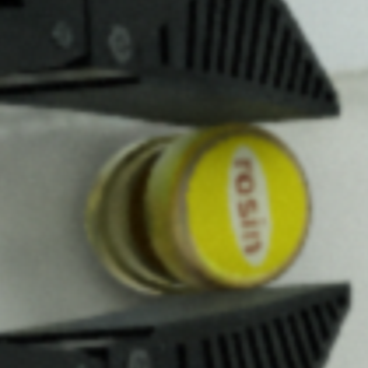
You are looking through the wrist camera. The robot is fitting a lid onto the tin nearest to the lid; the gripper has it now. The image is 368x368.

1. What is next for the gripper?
Swing the lid's back end 14 degrees to the near side, pivoting on its leading end. Shift the lid 0.6 mm toward the bottom of the picture and 2.3 mm to the near side. Then guide it straight on.
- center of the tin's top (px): [197, 213]
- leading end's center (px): [219, 208]
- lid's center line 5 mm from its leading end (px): [237, 206]
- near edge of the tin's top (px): [120, 218]
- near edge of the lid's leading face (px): [144, 213]
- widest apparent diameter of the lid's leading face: 165 px
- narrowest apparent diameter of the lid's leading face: 141 px
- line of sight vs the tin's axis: 22 degrees
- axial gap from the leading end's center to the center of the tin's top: 4.5 mm
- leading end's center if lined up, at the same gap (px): [207, 212]
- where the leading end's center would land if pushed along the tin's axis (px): [209, 209]
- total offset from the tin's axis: 2.3 mm
